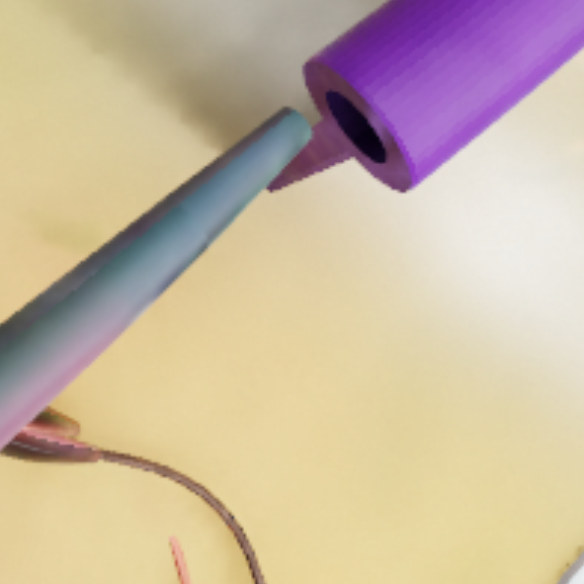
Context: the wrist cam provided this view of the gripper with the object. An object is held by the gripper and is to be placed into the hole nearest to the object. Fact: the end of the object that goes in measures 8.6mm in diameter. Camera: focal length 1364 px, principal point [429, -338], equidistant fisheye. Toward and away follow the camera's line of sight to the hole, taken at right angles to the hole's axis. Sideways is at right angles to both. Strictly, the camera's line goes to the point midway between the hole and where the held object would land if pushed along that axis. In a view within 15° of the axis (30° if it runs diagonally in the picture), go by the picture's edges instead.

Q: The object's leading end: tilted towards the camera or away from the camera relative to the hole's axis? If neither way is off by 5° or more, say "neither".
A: away

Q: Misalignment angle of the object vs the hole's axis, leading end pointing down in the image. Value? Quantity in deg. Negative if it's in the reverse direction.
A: -5

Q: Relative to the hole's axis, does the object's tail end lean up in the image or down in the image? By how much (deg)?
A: 5° down

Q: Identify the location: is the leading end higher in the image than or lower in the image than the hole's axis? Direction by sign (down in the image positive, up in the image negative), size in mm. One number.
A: -4.7

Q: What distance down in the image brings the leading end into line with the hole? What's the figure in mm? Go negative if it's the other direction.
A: 4.7

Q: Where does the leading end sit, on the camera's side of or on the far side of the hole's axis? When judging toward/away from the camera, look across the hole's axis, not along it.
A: far side

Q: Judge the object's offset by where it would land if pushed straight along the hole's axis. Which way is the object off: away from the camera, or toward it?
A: away

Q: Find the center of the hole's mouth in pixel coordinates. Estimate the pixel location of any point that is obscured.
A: [356, 127]

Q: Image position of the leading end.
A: [296, 123]

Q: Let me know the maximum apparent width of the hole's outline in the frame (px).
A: 92

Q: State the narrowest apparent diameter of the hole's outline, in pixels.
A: 26

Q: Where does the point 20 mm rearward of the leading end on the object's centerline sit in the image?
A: [183, 224]

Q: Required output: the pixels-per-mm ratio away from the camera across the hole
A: 2.4

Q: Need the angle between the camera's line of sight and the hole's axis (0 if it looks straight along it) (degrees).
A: 73

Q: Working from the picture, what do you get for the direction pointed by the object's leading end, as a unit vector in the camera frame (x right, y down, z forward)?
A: [0.59, -0.40, 0.71]

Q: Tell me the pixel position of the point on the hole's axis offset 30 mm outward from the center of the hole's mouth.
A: [152, 277]

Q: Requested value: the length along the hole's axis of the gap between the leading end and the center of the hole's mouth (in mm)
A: 4.1

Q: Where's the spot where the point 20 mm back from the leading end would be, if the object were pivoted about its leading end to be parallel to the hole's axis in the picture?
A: [164, 218]

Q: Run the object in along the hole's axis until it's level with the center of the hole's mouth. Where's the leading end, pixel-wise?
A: [321, 104]
